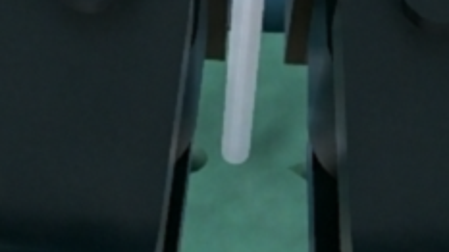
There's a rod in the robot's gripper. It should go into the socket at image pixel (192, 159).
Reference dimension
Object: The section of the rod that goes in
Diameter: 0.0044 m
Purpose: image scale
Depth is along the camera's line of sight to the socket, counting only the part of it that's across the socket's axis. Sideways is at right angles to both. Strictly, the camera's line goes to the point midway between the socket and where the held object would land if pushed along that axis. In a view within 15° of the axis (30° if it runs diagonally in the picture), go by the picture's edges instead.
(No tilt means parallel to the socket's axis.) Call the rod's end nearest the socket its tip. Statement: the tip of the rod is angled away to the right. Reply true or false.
false
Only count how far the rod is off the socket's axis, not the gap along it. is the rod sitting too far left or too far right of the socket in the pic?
too far right
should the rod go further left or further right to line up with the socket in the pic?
further left
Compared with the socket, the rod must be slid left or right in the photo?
Left
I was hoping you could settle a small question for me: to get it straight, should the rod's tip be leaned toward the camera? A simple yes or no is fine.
Yes
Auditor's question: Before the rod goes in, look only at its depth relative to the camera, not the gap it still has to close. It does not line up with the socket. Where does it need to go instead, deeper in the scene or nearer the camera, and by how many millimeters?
Deeper in the scene, 5.2 mm
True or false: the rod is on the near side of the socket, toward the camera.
True
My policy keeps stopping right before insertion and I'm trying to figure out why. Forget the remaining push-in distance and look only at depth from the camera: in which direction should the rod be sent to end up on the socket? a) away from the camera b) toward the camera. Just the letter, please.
a
